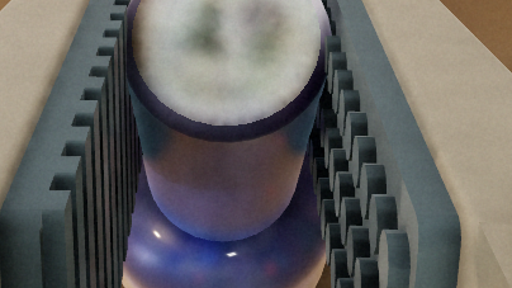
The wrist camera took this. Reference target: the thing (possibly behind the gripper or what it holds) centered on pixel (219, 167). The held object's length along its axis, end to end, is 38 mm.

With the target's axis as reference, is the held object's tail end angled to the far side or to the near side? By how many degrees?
1 degree to the near side
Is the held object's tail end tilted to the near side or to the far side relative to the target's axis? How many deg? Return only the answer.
1 degree to the near side
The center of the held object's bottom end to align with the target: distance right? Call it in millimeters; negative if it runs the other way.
-0.3
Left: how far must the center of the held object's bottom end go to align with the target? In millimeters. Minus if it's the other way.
0.3
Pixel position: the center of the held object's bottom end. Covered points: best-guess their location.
(222, 169)
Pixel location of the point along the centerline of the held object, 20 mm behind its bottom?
(224, 110)
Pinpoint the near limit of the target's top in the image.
(219, 247)
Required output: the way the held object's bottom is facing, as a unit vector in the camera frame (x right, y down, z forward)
[0.01, 0.32, 0.95]
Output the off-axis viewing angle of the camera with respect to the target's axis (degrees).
17
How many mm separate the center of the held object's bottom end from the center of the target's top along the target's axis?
0.9 mm
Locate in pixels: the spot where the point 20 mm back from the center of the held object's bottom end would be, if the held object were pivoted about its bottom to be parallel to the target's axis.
(222, 105)
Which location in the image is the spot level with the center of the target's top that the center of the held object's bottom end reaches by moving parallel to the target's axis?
(222, 171)
